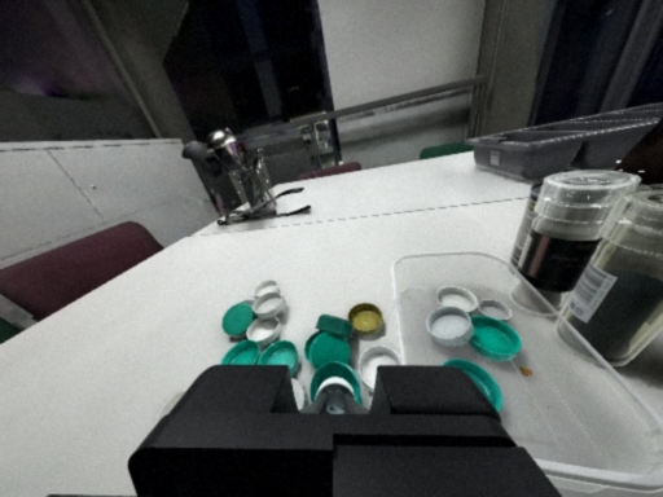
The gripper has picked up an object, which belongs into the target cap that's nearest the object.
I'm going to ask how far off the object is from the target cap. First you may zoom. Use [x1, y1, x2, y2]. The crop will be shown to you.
[300, 320, 430, 450]
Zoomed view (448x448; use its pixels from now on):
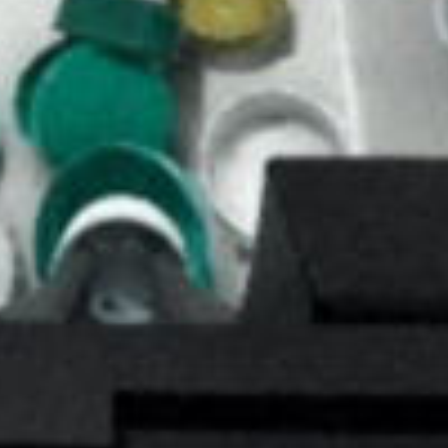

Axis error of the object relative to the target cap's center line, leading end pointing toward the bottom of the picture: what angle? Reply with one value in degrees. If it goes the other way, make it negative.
-17

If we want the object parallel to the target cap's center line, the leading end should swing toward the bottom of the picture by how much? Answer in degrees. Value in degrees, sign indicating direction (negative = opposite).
17

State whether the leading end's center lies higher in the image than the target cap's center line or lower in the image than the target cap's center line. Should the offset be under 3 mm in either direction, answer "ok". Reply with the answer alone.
ok

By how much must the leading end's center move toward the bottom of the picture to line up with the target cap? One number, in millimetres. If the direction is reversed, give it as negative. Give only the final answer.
2.0

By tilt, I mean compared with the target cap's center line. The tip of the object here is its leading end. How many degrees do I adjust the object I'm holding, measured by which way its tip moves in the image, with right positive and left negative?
13°

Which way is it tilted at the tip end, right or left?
left
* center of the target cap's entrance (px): (116, 247)
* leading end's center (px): (122, 260)
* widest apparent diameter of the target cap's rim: 209 px
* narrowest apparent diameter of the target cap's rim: 163 px
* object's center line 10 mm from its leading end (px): (121, 293)
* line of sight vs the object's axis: 31°

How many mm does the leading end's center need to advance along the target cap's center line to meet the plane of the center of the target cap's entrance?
Unclear at this size: about 7 to 27 mm. A closer look would help.
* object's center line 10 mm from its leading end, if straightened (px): (109, 275)
